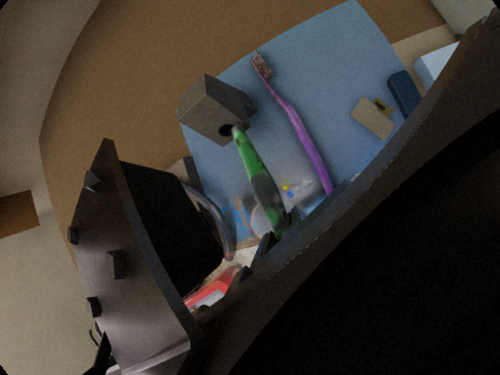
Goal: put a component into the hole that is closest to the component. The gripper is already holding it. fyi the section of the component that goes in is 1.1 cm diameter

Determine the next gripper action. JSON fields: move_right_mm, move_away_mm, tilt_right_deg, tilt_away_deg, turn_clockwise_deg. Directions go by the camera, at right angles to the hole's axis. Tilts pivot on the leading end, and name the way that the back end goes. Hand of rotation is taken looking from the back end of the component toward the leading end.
{"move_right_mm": -7.4, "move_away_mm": 2.1, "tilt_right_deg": -9, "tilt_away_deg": 3, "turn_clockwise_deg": 0}
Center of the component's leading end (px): (236, 128)
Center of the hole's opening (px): (227, 130)
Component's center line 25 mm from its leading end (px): (247, 150)
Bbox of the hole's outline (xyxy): [219, 124, 235, 136]
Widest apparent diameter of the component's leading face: 12 px
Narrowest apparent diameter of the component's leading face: 9 px
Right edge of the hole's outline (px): (235, 128)
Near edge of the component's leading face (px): (235, 124)
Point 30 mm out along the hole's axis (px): (232, 159)
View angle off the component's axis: 43°
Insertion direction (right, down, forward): [-0.20, -0.85, 0.49]
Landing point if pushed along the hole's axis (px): (235, 126)
